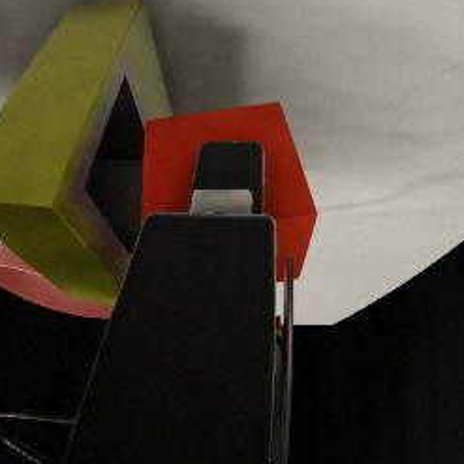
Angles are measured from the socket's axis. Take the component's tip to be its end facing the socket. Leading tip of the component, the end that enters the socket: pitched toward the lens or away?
Toward the lens
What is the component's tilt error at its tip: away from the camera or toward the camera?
The tip is off by 6° toward the camera.
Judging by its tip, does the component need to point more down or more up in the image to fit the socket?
up
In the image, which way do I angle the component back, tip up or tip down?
Tip up
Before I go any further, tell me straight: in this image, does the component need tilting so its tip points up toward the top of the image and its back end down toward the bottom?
Yes
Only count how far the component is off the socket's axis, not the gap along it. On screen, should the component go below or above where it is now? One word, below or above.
above
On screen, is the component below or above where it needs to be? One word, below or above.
below
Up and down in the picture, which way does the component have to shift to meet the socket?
Up
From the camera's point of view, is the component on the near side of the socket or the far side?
The far side.
